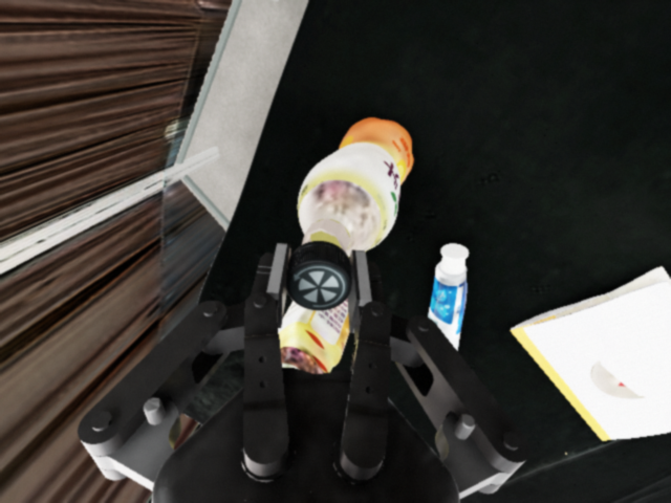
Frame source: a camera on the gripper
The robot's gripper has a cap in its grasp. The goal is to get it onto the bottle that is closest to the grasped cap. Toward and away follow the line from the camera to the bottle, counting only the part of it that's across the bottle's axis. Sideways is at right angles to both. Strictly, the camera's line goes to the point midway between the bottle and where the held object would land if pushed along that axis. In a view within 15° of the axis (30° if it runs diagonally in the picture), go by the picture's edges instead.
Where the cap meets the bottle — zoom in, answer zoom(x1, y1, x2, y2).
zoom(270, 190, 380, 300)
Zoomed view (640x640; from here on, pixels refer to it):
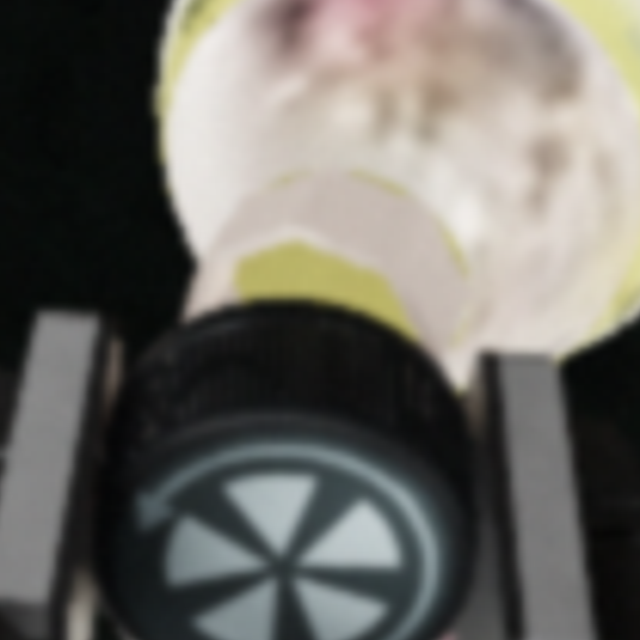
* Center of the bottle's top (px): (308, 349)
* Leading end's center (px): (288, 451)
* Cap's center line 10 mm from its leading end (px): (285, 521)
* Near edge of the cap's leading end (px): (364, 310)
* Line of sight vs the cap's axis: 36°
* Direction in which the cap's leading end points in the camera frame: [-0.01, -0.55, 0.84]
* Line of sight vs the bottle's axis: 35°
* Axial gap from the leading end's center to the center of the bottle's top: 16.5 mm
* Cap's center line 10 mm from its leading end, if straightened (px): (253, 515)
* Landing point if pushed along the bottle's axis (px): (341, 356)
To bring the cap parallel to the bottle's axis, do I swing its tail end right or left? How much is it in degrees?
15° left
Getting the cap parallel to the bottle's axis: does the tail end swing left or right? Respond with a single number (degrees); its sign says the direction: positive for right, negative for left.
-15
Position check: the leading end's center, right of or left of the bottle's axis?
Right
